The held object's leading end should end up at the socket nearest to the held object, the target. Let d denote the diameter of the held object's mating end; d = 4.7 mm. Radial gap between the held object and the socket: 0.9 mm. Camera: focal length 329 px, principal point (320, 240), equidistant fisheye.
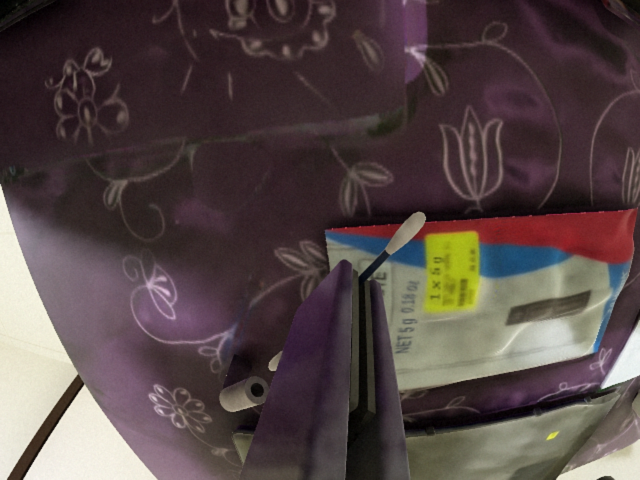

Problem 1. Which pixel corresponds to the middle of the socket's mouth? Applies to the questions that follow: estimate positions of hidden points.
(257, 389)

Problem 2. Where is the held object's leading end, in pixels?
(270, 368)

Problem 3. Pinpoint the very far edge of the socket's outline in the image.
(263, 387)

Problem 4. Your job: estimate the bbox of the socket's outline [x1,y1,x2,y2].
[250, 382, 263, 397]

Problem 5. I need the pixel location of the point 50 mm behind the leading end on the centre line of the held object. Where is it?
(353, 287)

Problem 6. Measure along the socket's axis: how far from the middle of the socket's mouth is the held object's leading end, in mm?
14.8 mm

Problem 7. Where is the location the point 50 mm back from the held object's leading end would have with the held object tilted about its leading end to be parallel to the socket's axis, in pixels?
(366, 321)

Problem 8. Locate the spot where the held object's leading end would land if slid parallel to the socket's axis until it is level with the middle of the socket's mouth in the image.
(251, 377)

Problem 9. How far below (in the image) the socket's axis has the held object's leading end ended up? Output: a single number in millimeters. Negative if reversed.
-5.9

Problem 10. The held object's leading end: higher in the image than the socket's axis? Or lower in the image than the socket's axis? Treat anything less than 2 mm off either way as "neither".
higher

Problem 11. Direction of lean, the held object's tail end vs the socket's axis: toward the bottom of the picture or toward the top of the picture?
up

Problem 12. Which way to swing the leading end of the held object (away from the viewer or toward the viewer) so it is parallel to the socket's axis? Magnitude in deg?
away, 5 degrees

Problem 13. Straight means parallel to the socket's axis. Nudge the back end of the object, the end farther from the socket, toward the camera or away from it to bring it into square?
Toward the camera

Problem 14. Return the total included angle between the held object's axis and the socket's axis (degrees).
14 degrees
